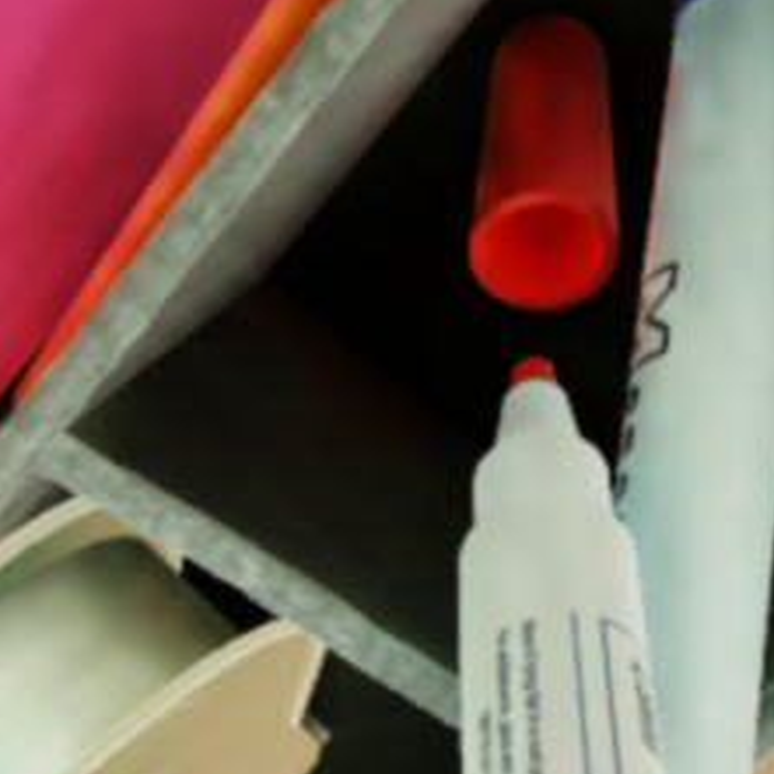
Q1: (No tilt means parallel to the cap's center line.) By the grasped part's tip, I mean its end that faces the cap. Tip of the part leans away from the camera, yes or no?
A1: Yes
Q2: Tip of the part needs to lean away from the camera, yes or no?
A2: No
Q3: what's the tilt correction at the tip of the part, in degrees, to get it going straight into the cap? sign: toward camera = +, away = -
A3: +5°
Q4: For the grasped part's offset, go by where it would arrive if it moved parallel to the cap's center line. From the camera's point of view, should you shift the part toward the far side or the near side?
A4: The far side
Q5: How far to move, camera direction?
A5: 3.5 mm away from the camera.
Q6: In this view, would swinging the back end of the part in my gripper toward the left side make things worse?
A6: No
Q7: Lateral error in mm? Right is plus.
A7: -0.6 mm
